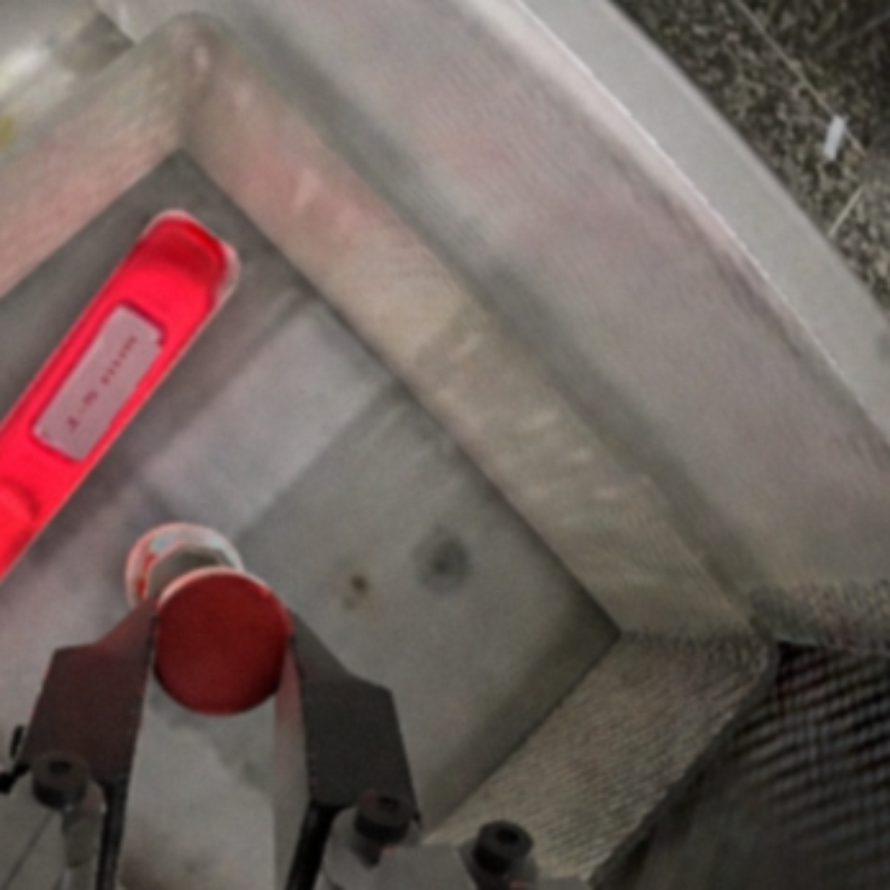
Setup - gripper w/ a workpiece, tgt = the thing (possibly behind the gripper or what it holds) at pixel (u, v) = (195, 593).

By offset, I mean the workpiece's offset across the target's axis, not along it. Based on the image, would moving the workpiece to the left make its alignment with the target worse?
No
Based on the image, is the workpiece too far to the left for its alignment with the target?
No
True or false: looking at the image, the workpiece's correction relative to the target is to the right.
False
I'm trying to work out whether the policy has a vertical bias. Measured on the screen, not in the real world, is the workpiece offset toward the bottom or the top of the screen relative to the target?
Bottom
